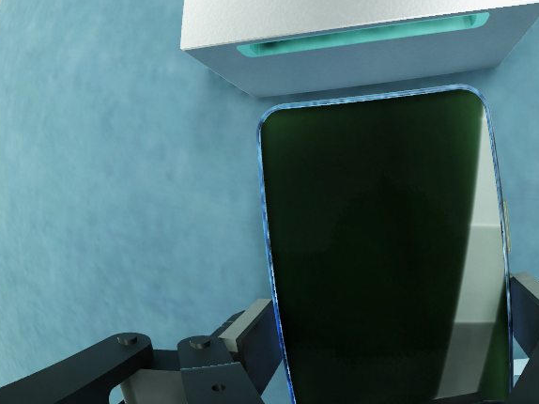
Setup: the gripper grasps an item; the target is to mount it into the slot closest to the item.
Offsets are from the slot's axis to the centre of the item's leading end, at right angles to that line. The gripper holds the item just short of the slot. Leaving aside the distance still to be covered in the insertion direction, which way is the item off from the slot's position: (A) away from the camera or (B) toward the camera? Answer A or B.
A
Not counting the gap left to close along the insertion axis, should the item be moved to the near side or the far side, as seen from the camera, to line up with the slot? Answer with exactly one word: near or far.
near
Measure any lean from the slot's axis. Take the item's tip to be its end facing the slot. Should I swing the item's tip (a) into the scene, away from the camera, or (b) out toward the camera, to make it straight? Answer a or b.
a
